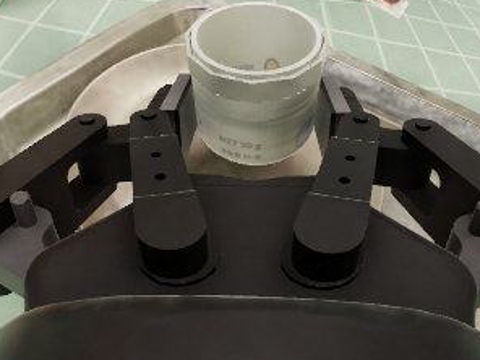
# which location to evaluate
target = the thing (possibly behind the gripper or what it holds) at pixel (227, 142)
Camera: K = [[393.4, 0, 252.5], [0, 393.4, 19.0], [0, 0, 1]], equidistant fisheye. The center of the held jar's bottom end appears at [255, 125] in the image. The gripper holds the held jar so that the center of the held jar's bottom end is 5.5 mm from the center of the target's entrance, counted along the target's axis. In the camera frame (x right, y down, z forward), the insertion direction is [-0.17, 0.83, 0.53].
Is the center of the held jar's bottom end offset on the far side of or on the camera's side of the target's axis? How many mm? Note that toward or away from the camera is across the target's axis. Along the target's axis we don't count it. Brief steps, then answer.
Lower end at [255, 125], target at [227, 142]
Gap along the axis ≈ 5.5 mm
Pushed straight in, it lands at [253, 133]
Its miss has a component of 14.9 px away from the camera
Scale that way ≈ 1.78 px/mm
Offset = 14.9 / 1.78 = 8.4 mm
Answer: 8.4 mm to the far side
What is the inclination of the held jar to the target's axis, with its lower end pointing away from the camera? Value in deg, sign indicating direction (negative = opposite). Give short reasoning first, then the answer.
If it were straight, the held jar would be seen about 43° from end-on
It's seen about 43° from end-on
Its back end leans 43 - 43 = 0°
Answer: 0
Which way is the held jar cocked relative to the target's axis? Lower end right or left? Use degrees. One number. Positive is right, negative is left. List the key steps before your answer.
Lower end at [255, 125]
30 mm back along its center line: [256, 69]
If it were straight, that would be at [269, 71]
The difference has a component of 13.9 px left
At about 2.7 px/mm, that's 13.9 / 2.7 = 5.1 mm
Its back end leans asin(5.1 / 30) = 10° that way, so its lower end points right
Answer: +10
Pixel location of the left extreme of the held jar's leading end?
[203, 118]
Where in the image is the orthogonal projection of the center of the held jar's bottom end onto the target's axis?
[229, 134]
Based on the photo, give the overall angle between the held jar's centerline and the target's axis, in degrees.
10
